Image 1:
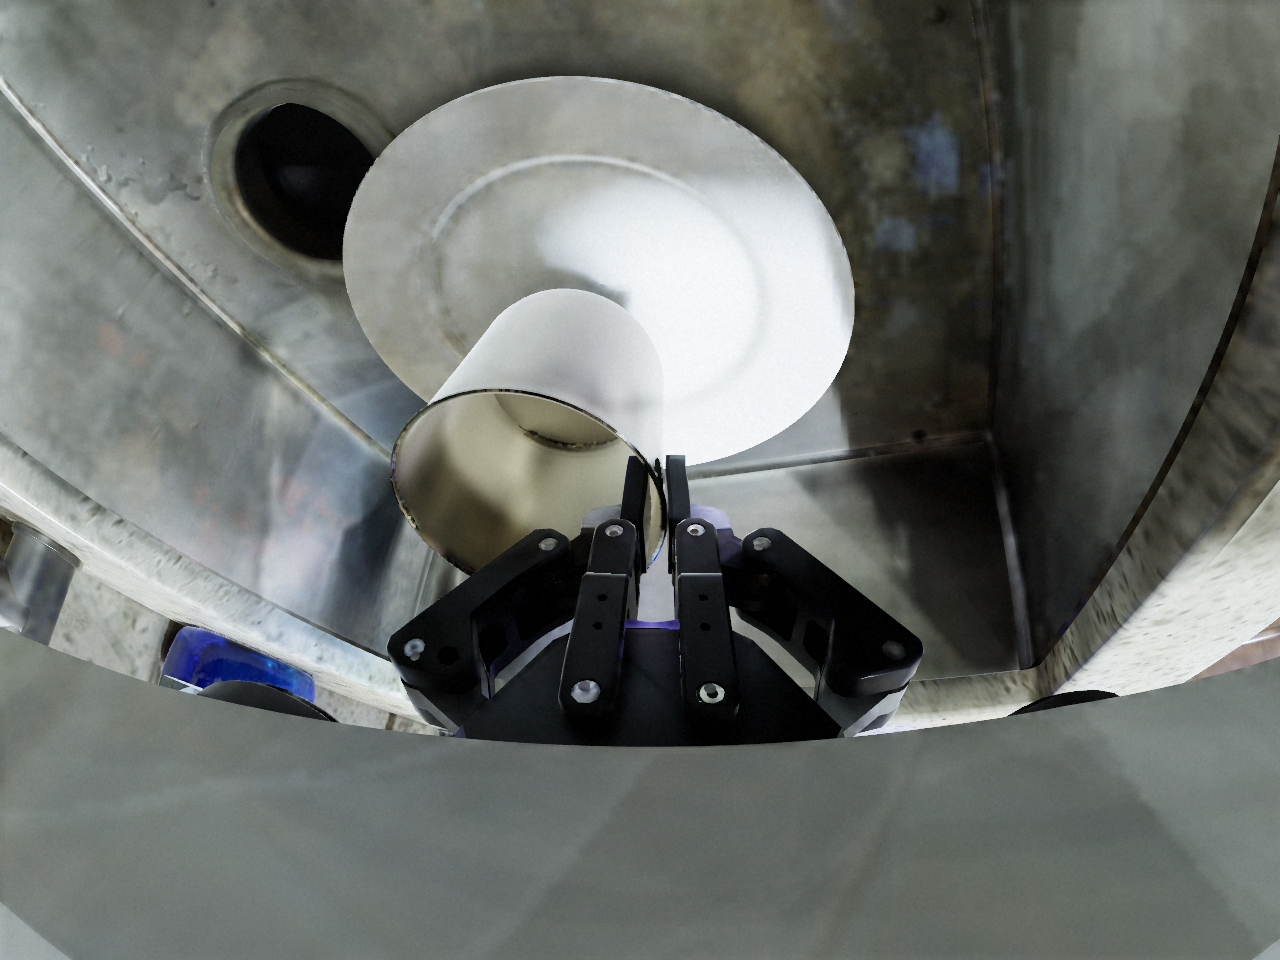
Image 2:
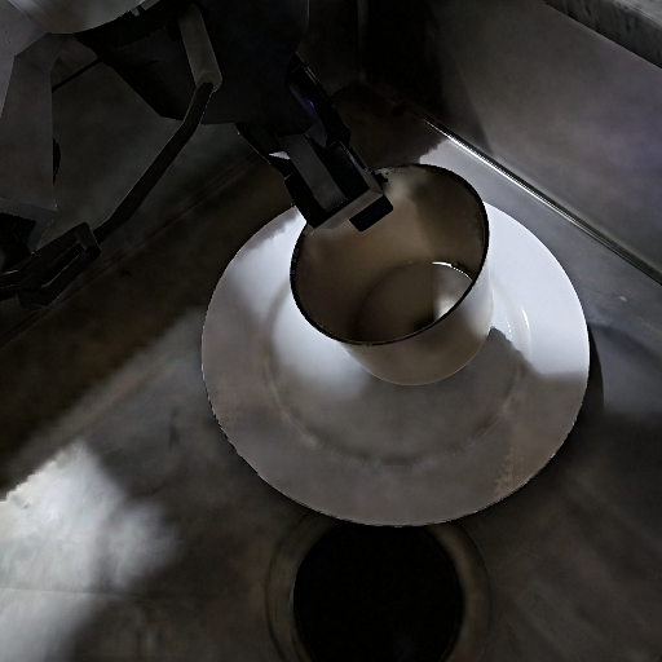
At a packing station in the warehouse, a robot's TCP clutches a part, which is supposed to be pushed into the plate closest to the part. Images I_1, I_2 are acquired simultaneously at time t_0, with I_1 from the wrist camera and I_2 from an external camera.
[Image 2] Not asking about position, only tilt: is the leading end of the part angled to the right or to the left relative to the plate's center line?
Right
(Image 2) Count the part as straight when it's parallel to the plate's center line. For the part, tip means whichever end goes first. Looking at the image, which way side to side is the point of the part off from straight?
Right
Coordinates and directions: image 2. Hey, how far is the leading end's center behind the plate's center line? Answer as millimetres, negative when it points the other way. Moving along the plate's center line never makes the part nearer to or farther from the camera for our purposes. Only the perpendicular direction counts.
+3
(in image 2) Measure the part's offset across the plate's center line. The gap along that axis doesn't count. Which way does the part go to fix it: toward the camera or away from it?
Toward the camera, 3 mm.
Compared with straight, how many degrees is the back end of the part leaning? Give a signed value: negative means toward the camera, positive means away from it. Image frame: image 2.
-4°
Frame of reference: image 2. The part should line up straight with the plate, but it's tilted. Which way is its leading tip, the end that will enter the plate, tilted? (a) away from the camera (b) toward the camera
a
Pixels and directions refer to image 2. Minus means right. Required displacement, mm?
13 mm
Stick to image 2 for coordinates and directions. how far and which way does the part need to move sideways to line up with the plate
13 mm left
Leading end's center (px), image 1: [572, 372]
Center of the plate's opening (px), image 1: [582, 330]
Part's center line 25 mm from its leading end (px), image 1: [563, 406]
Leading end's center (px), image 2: [420, 321]
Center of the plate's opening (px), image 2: [396, 334]
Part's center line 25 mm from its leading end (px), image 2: [410, 300]
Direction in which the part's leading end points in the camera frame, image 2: [0.33, 0.42, 0.84]
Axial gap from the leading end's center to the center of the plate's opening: 13 mm
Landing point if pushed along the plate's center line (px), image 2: [419, 331]
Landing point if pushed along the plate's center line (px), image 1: [577, 351]
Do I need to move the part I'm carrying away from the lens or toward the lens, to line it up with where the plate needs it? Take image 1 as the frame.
I need to move it toward the lens.
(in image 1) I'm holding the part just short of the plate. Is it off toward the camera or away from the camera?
It's off away from the camera.
